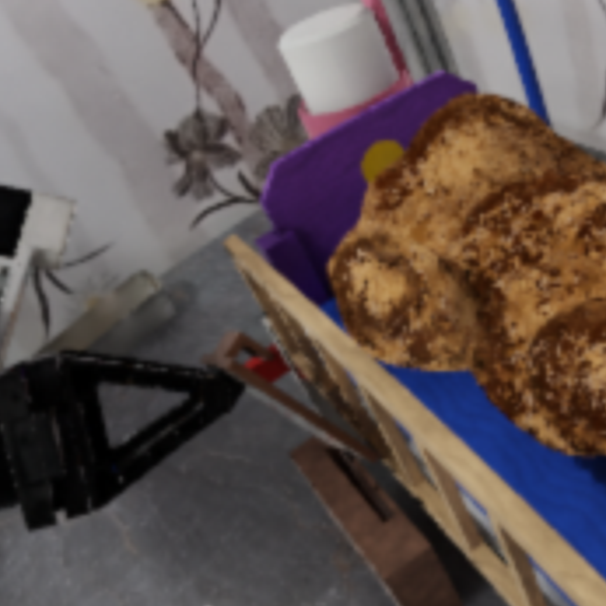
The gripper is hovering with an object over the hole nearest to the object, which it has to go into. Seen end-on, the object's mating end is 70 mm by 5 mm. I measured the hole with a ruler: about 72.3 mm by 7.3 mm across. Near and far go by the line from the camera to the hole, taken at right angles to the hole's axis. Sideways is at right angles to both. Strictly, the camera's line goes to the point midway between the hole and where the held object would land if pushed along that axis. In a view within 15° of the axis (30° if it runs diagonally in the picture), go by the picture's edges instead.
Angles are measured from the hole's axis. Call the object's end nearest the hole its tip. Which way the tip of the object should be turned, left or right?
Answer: It should be turned to the left.

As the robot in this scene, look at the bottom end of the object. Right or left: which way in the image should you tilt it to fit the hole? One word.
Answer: left

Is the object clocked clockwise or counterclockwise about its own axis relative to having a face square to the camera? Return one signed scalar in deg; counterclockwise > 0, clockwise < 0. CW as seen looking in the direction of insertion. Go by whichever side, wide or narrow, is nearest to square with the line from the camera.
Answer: 4

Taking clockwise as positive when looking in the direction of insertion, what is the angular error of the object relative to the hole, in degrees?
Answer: -11°

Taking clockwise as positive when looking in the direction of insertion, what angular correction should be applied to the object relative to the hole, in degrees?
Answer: 11°

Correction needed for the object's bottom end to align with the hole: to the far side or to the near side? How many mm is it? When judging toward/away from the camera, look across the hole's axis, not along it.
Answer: Hard to tell from this view: probably between 1.0 mm to the far side and 13.0 mm to the far side. I'd look again from closer, or from another side.

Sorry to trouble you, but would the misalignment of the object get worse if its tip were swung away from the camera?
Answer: No

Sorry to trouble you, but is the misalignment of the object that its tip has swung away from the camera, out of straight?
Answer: No

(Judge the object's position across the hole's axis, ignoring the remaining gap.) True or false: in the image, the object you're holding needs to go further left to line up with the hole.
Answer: True

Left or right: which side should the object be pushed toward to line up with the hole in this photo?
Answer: left
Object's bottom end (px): (351, 448)
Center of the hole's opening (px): (358, 480)
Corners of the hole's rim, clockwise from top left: (324, 450), (335, 443), (395, 514), (384, 523)
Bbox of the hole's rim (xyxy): [324, 443, 395, 523]
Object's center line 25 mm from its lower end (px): (311, 423)
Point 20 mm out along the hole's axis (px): (343, 456)

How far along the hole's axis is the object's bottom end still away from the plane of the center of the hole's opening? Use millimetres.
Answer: Unclear from this far: about 0 to 33 mm. A closer look would settle it.
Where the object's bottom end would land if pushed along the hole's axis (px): (369, 481)
